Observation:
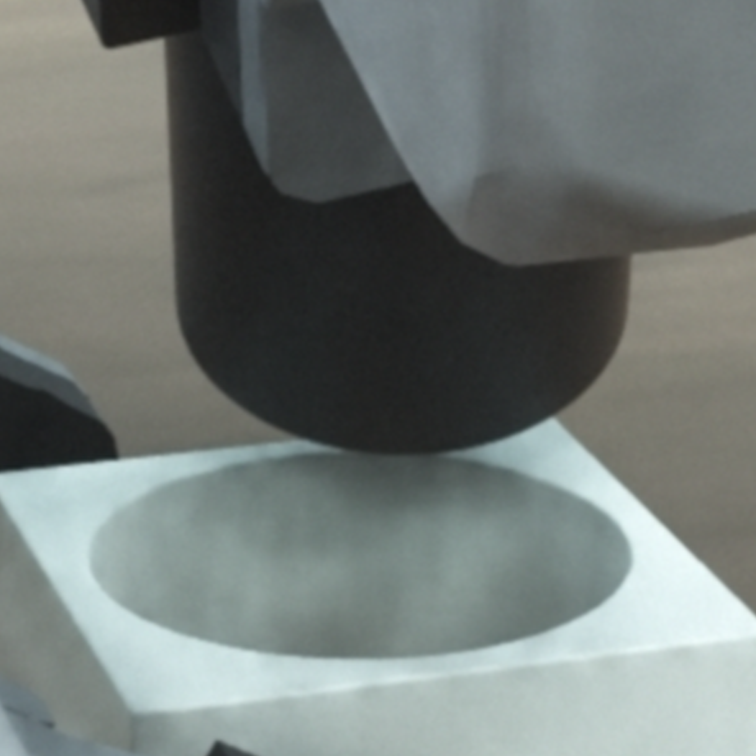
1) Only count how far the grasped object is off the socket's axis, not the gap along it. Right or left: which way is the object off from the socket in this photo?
It's off to the right.
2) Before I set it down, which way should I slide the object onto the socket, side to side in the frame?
Left
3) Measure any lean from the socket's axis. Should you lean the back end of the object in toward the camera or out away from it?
away
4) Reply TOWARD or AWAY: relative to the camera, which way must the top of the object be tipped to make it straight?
AWAY
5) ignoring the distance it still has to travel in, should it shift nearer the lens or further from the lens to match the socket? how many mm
nearer the lens, 21.9 mm
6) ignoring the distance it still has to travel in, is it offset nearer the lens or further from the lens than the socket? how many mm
further from the lens, 21.9 mm
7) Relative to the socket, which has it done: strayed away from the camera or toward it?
away
